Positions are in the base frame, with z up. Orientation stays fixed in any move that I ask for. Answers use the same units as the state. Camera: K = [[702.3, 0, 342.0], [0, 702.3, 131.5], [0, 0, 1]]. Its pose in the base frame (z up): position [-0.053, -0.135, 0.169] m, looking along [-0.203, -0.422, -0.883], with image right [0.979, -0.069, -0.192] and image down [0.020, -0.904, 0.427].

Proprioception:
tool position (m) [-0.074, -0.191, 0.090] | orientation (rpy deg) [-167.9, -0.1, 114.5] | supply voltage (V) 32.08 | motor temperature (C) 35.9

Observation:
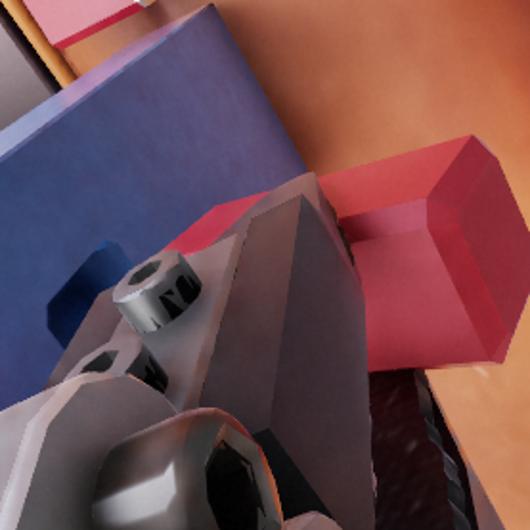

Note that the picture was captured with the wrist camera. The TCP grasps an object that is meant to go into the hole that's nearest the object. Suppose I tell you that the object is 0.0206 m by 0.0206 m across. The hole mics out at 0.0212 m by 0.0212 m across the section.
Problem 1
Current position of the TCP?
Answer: [-0.074, -0.191, 0.090]
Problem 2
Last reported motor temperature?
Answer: 35.9 C
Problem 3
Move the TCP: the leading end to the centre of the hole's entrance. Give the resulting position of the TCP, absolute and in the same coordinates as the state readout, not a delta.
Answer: [-0.093, -0.199, 0.089]
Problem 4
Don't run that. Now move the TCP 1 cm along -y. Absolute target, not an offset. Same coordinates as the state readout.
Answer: [-0.074, -0.201, 0.090]
